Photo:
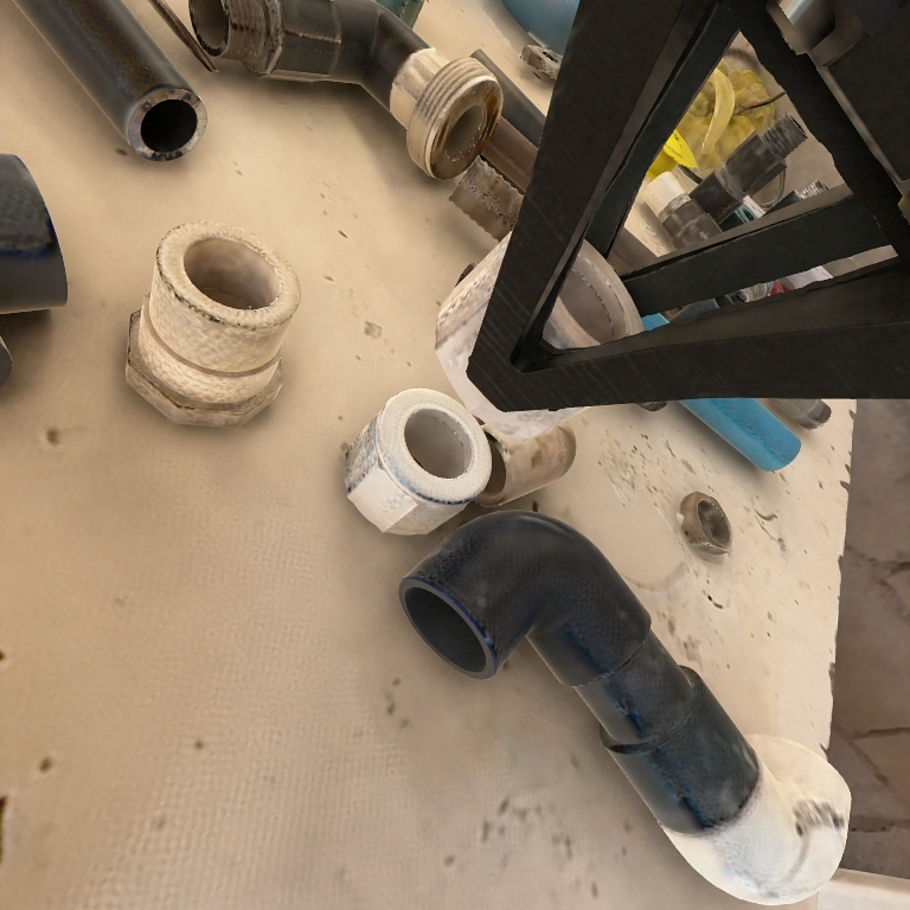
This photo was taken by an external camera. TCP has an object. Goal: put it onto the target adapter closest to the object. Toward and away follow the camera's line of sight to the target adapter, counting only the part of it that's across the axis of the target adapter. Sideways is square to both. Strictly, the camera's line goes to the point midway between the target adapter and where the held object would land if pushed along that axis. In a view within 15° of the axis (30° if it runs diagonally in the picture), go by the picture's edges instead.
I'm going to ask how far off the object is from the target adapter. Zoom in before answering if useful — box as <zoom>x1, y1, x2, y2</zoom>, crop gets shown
<zoom>300, 270, 700, 670</zoom>
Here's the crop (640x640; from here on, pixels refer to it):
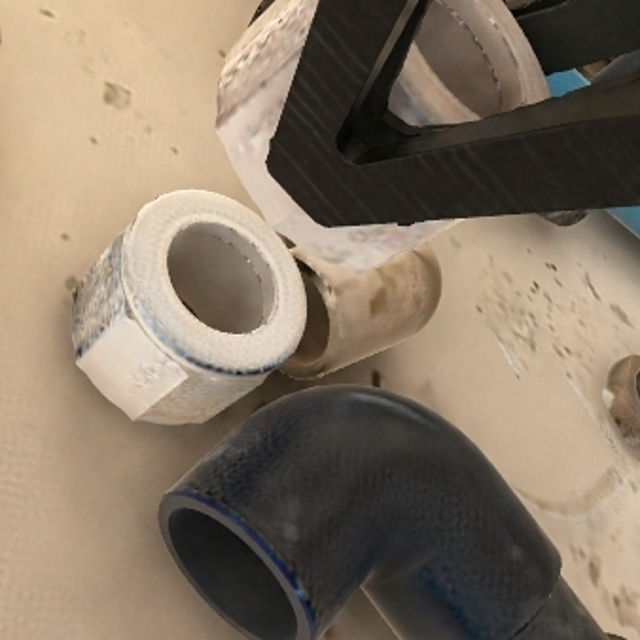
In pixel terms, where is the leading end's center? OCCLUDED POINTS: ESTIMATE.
(320, 153)
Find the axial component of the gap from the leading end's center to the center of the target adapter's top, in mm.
35.7 mm
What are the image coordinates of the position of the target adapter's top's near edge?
(162, 335)
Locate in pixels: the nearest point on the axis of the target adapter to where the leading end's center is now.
(344, 166)
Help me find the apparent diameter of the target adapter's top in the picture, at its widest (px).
211 px
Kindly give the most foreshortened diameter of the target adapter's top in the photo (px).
154 px
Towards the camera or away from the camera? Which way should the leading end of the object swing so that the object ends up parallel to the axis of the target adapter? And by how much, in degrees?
Away, 2°
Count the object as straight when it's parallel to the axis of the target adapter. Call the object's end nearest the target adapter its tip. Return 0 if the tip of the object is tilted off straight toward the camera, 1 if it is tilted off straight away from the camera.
0
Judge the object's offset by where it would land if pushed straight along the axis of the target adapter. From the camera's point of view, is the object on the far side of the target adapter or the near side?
The near side
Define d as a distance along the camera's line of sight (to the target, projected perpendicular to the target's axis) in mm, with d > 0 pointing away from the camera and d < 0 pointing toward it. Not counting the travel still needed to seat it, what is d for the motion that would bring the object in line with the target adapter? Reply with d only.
2.2
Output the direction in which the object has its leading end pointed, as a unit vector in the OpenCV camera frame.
[-0.60, 0.38, 0.70]
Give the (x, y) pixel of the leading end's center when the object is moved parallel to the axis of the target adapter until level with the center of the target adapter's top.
(202, 267)
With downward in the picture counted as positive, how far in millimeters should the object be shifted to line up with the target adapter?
+3.8 mm
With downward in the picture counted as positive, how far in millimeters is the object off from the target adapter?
-3.8 mm
